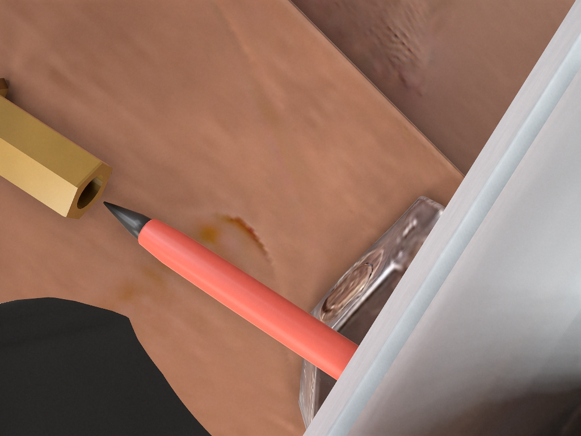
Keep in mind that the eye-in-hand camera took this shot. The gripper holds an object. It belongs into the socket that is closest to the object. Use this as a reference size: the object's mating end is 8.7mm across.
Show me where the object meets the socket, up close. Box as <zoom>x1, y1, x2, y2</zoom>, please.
<zoom>40, 160, 210, 330</zoom>
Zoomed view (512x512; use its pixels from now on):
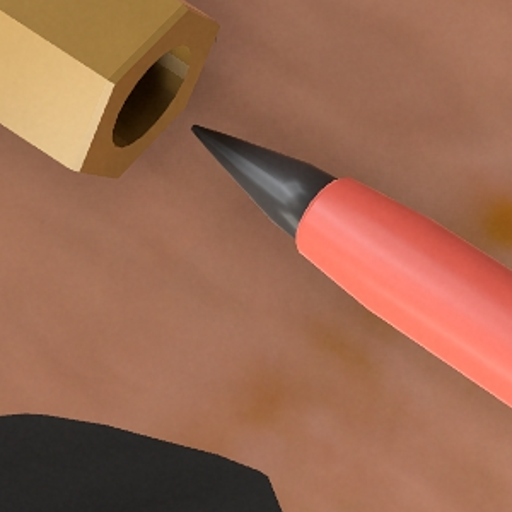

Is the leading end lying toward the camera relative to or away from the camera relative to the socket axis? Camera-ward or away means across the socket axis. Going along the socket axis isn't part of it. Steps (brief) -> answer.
Leading end at (193, 127), socket at (152, 96)
Gap along the axis ≈ 2.7 mm
Pushed straight in, it lands at (165, 109)
Its miss has a component of 18.6 px away from the camera
Scale that way ≈ 3.93 px/mm
Offset = 18.6 / 3.93 = 4.7 mm
Final answer: away

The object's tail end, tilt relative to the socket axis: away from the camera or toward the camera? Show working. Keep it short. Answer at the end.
If it were straight, the object would be seen about 73° from end-on
It's seen about 64° from end-on
Its tail end leans 73 - 64 = 9° toward the camera, so its leading end points away from the camera
Final answer: toward
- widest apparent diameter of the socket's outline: 123 px
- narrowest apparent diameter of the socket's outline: 40 px
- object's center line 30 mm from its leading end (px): (484, 319)
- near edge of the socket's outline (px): (134, 85)
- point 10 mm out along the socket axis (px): (255, 164)
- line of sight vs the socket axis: 72°
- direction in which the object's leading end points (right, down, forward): [-0.84, -0.52, 0.19]
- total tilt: 10°
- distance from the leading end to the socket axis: 4.7 mm
